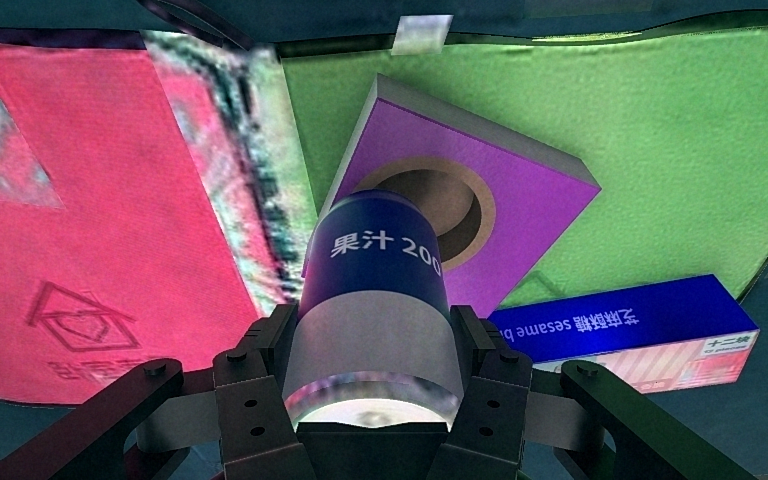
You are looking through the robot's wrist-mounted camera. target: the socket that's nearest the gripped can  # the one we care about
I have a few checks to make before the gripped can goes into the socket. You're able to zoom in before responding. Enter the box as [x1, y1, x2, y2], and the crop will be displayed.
[160, 50, 590, 480]
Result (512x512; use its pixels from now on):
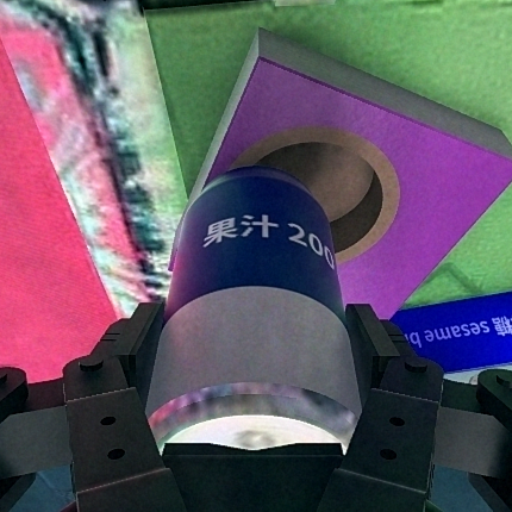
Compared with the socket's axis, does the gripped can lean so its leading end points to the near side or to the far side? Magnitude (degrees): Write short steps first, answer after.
Leading end at [256, 219]
50 mm back along its center line: [255, 314]
If it were straight, that would be at [255, 318]
The difference has a component of 4.0 px to the near side
At about 2.04 px/mm, that's 4.0 / 2.04 = 2.0 mm
Its rear end leans asin(2.0 / 50) = 2° that way, so its leading end points to the far side
=> far side, 2°
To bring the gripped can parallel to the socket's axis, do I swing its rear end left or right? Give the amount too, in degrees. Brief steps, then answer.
Leading end at [256, 219]
50 mm back along its center line: [255, 314]
If it were straight, that would be at [255, 318]
The difference has a component of 0.7 px right
At about 3.13 px/mm, that's 0.7 / 3.13 = 0.2 mm
Its rear end leans asin(0.2 / 50) = 0° that way
=> 0°
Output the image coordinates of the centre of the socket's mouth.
[309, 205]
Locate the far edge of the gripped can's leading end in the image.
[260, 265]
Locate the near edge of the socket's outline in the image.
[308, 142]
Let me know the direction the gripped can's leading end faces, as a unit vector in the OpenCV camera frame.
[-0.01, -0.61, 0.79]
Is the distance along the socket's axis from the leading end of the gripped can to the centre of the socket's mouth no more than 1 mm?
no
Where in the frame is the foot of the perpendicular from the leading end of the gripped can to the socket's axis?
[310, 214]
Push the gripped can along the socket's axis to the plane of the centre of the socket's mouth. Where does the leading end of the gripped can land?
[256, 210]
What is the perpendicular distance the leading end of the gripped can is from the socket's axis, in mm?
21.3 mm
